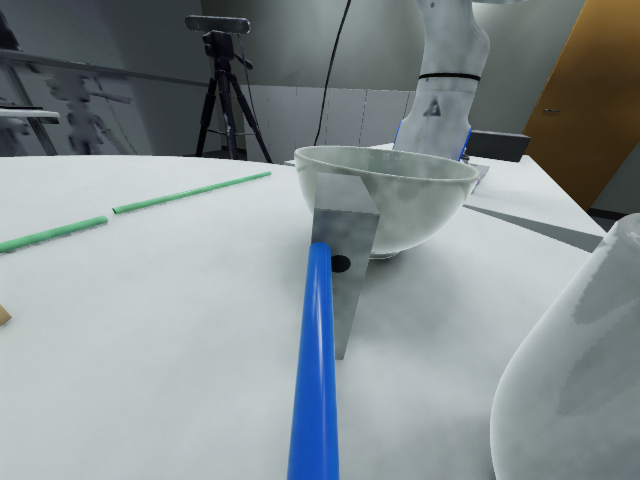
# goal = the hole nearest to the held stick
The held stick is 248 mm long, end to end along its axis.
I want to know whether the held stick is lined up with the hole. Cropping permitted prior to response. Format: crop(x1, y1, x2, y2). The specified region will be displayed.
crop(240, 180, 380, 320)
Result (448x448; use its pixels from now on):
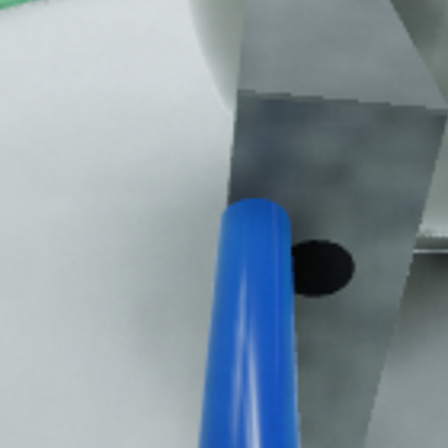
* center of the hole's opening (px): [315, 269]
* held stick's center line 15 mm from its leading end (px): [250, 319]
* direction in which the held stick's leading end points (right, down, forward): [0.02, -0.58, 0.82]
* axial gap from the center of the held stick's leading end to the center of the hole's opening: 3.3 mm
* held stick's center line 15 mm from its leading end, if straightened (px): [251, 309]
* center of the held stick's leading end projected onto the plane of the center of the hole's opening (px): [255, 208]

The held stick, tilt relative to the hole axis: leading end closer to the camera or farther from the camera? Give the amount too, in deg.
5° closer

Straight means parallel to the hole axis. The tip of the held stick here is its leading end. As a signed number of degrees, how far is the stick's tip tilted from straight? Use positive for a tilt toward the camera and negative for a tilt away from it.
+5°

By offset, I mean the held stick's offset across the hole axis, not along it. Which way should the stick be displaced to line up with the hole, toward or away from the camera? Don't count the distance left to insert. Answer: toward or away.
away

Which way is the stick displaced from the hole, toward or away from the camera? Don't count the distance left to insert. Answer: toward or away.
toward

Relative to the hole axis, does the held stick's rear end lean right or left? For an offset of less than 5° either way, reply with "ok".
ok
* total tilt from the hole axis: 5°
